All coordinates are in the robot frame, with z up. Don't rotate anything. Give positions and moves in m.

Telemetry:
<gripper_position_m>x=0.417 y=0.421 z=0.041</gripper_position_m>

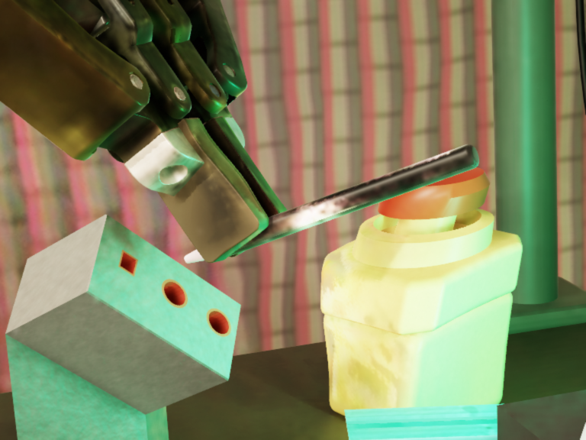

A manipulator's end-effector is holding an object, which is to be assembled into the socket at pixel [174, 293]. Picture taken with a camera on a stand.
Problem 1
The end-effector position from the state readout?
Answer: x=0.417 y=0.421 z=0.041
